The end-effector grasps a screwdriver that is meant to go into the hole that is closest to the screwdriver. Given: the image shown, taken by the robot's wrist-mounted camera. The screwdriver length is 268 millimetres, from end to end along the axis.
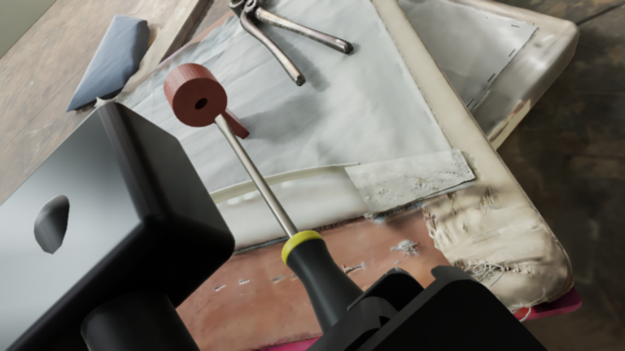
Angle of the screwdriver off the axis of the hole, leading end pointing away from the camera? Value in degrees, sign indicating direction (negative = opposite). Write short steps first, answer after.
Leading end at (217, 116)
50 mm back along its center line: (237, 148)
If it were straight, that would be at (238, 148)
The difference has a component of 0.6 px towards the camera
At about 1.0 px/mm, that's 0.6 / 1.0 = 0.6 mm
Its tail end leans asin(0.6 / 50) = 1° that way, so its leading end points away from the camera
Answer: 1
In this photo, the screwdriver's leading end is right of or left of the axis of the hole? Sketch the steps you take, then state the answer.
Leading end at (217, 116), hole at (201, 103)
Gap along the axis ≈ 28.2 mm
Pushed straight in, it lands at (207, 101)
Its miss has a component of 6.4 px right
Scale that way ≈ 1.1 px/mm
Offset = 6.4 / 1.1 = 5.8 mm
Answer: Right
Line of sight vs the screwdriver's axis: 34°
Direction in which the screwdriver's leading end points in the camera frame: [-0.49, -0.60, 0.64]
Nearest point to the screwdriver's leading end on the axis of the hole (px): (210, 119)
